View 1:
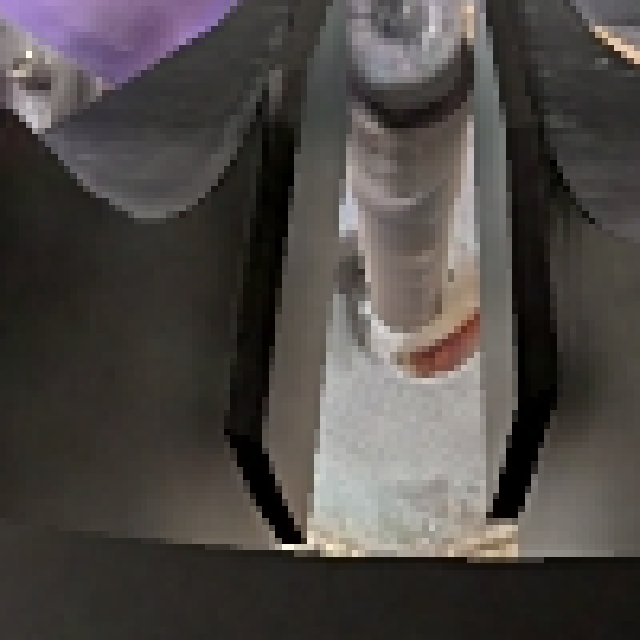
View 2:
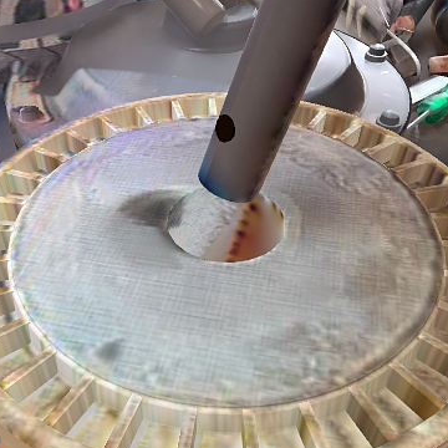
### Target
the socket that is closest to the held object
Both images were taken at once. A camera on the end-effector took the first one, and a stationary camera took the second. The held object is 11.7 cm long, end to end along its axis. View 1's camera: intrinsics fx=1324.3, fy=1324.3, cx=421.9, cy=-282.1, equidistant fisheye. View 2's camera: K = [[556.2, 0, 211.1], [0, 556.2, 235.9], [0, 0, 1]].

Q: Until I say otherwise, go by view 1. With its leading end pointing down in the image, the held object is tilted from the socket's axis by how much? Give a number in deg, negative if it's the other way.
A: 0
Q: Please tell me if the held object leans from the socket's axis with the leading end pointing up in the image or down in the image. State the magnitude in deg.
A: 0 deg
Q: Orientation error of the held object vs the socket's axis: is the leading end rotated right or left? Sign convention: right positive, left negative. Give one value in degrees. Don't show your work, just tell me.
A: -19
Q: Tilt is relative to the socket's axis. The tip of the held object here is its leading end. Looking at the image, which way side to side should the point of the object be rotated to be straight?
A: Right
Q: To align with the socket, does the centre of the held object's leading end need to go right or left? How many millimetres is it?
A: 0.0 mm
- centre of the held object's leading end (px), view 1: [406, 295]
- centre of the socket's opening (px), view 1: [425, 307]
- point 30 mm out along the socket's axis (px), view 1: [367, 269]
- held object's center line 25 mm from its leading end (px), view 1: [406, 259]
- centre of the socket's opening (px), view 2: [226, 221]
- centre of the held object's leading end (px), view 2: [227, 185]
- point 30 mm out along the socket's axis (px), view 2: [230, 104]
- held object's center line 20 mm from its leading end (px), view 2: [261, 102]
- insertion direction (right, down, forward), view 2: [-0.01, 0.74, 0.67]
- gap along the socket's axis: 10.4 mm
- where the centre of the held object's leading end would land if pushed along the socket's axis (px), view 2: [226, 221]
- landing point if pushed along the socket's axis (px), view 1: [425, 307]
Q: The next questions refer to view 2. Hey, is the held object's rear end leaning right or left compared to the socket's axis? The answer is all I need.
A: right
